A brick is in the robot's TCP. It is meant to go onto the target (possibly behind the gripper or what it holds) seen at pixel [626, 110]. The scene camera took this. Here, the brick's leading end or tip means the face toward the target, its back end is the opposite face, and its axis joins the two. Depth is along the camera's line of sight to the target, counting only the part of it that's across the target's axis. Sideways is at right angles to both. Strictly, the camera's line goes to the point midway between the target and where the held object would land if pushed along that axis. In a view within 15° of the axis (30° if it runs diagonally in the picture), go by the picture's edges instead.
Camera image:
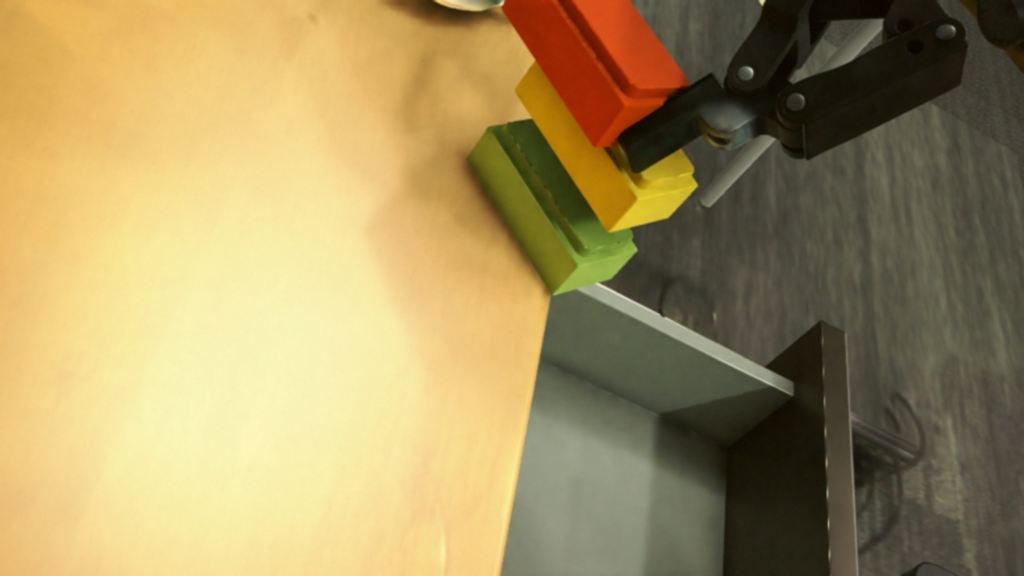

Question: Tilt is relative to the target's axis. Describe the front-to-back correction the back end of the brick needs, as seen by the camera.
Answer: Leaning toward the camera
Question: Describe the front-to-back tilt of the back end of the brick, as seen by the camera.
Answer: Leaning away from the camera
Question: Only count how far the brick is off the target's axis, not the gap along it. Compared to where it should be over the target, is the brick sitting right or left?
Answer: left
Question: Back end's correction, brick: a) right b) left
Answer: a
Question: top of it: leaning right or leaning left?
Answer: left
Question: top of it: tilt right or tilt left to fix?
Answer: right
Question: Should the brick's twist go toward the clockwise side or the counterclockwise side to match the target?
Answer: counterclockwise
